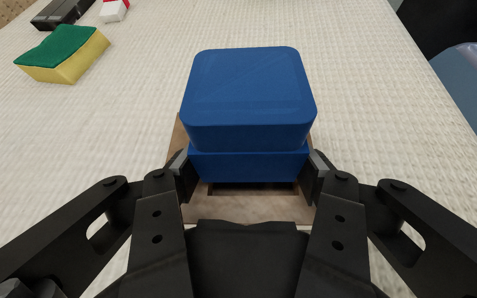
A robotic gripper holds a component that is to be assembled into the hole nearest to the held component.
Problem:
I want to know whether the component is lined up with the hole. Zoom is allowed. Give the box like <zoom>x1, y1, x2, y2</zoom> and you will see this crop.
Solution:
<zoom>180, 60, 360, 240</zoom>
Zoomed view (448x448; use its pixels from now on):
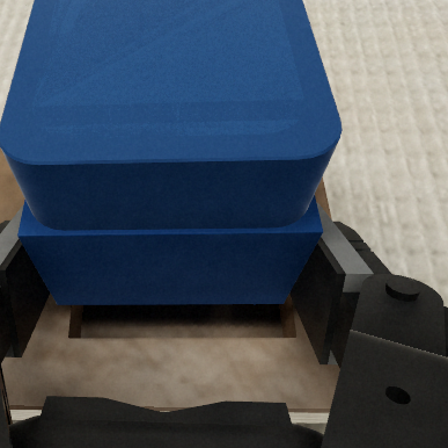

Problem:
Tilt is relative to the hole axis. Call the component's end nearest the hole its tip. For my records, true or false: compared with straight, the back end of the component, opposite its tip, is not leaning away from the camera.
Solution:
False

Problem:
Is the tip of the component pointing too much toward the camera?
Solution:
Yes

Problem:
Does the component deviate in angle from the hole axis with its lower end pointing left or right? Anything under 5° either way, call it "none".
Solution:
none

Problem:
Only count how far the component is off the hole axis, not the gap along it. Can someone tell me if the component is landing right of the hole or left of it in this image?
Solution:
It's landing left of it.

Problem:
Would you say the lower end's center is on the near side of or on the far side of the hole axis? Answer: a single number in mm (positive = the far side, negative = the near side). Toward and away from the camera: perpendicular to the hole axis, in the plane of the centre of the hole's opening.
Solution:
+7

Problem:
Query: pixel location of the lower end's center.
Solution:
(167, 210)

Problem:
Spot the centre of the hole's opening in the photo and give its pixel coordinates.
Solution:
(178, 235)

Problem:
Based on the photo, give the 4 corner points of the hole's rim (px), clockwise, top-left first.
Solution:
(86, 157), (269, 151), (297, 338), (68, 338)

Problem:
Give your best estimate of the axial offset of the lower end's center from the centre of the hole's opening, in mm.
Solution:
4

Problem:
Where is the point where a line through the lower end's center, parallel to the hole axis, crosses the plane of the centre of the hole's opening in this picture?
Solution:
(168, 216)

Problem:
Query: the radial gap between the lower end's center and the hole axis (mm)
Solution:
8
